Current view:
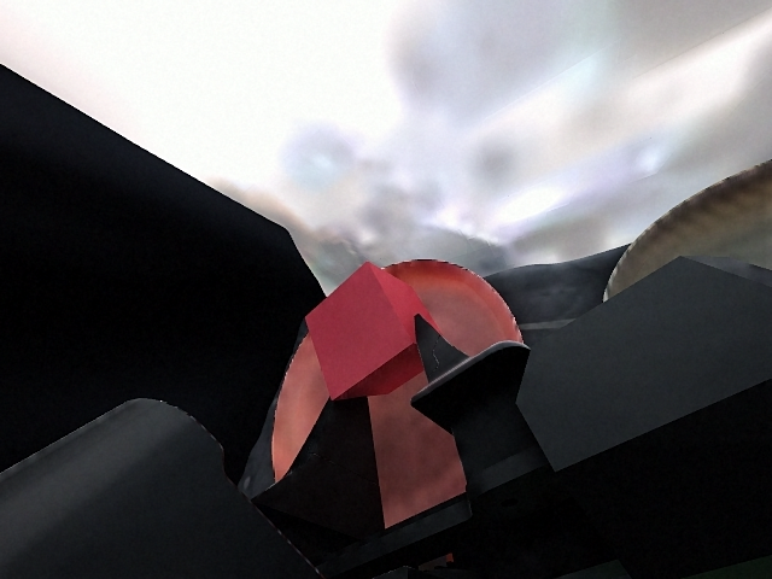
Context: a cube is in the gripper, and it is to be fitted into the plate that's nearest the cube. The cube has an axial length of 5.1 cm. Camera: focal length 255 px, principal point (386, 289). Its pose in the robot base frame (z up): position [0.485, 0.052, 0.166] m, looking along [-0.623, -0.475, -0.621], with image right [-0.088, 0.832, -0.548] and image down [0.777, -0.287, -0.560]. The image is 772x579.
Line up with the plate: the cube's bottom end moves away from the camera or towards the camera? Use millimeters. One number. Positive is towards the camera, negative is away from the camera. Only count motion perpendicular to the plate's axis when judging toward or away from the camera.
-18.8
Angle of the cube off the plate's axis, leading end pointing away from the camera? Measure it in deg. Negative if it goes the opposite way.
14
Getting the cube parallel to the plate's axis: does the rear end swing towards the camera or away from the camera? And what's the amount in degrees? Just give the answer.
14° away
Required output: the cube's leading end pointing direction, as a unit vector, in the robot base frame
[-0.35, -0.01, -0.94]
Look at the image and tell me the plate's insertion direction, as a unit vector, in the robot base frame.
[0.00, 0.00, -1.00]
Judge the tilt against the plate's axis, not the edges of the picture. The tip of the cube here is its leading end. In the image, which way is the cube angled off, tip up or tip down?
Tip up
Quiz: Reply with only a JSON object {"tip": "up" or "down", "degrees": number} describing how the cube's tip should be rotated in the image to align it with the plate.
{"tip": "down", "degrees": 16}
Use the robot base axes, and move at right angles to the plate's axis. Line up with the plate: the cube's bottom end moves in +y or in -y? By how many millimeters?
31.3 mm -y
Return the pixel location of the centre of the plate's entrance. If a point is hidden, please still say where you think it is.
(371, 367)
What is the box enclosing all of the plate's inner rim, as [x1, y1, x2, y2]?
[273, 261, 522, 569]
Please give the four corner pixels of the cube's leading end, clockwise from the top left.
(359, 328), (412, 286), (453, 351), (388, 394)
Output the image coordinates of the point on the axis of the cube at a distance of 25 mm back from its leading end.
(379, 334)
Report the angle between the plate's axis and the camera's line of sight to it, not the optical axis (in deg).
43
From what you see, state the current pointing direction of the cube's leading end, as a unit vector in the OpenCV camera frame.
[0.53, 0.25, 0.81]
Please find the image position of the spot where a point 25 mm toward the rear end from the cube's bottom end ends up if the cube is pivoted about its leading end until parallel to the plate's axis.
(379, 319)
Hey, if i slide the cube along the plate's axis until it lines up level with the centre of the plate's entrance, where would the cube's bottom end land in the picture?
(410, 346)
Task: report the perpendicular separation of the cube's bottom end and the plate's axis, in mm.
32.8
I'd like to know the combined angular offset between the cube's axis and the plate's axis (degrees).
21
